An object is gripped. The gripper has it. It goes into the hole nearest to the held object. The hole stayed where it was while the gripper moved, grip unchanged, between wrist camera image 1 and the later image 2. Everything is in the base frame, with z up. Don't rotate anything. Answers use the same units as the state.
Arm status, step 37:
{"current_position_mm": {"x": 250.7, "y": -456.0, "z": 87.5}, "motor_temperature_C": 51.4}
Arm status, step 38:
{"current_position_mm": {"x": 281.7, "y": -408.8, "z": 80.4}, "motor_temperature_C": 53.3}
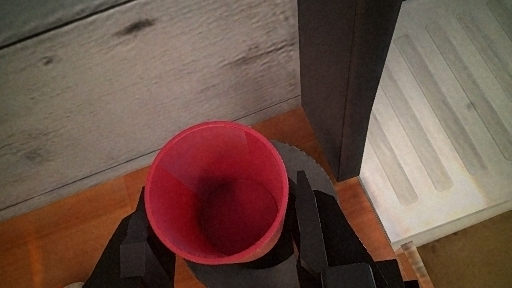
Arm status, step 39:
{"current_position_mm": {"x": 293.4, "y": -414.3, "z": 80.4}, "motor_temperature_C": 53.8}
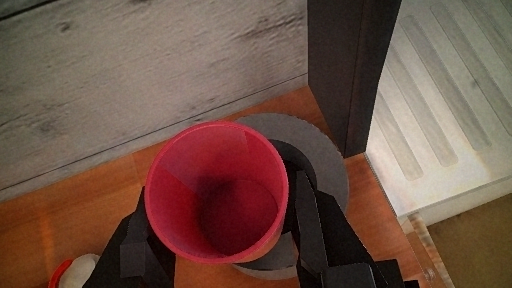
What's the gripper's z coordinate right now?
80.4
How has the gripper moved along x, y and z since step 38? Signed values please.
{"x": 11.7, "y": -5.5, "z": 0.0}
